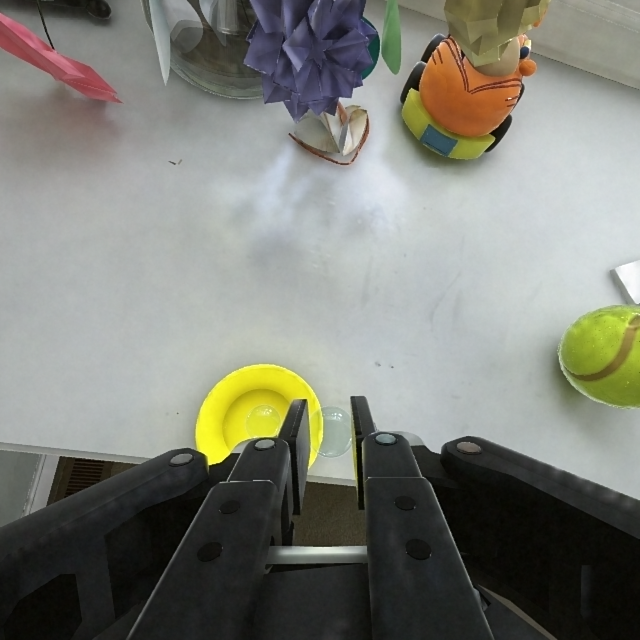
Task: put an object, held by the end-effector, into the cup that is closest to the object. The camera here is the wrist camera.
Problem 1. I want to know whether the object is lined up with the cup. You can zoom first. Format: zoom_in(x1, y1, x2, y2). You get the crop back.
zoom_in(110, 260, 490, 640)
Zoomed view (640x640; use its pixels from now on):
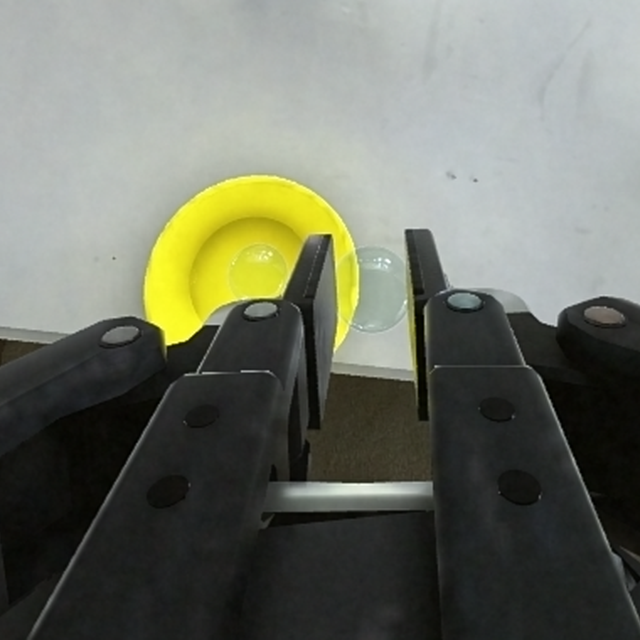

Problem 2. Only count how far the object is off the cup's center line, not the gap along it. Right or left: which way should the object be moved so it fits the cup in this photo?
left

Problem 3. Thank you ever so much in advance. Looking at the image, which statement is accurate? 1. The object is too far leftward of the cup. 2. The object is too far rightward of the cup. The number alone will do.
2

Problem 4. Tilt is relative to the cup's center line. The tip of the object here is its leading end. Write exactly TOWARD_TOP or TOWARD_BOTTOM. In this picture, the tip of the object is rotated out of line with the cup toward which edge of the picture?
TOWARD_TOP

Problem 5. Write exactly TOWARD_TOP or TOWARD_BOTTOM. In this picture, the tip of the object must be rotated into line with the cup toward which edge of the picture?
TOWARD_BOTTOM

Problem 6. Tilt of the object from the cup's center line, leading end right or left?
right
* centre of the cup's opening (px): (255, 281)
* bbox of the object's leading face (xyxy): [330, 244, 413, 331]
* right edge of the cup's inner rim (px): (352, 280)
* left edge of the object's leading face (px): (330, 285)
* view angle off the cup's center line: 3°

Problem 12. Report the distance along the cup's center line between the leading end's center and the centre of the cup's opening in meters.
Can't tell exactly from nearly end-on: probably 0.025 to 0.042 m. A side view would settle it.
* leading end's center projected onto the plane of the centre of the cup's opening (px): (346, 282)
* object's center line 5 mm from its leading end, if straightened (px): (377, 288)
